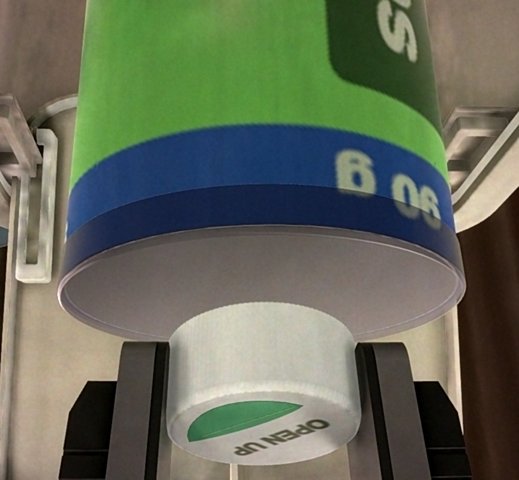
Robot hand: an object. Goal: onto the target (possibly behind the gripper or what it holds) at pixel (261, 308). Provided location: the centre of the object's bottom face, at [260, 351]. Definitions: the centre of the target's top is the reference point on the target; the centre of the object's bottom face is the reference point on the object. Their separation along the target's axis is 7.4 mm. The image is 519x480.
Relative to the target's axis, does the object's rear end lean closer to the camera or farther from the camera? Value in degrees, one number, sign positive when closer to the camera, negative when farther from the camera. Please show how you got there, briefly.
If it were straight, the object would be seen about 77° from end-on
It's seen about 61° from end-on
Its rear end leans 77 - 61 = 16° closer to the camera, so its leading end points farther from the camera
Final answer: +16
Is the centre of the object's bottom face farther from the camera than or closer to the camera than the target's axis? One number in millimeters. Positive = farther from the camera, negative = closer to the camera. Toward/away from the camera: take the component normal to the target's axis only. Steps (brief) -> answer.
Leading end at [260, 351], target at [261, 308]
Gap along the axis ≈ 7.4 mm
Pushed straight on, it lands at [260, 308]
Its miss has a component of 0.2 px closer to the camera
Scale that way ≈ 1.65 px/mm
Offset = 0.2 / 1.65 = 0.1 mm
Final answer: -0.1
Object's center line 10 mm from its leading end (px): [262, 408]
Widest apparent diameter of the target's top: 411 px
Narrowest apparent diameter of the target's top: 119 px
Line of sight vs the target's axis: 74°
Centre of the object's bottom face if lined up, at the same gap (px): [262, 351]
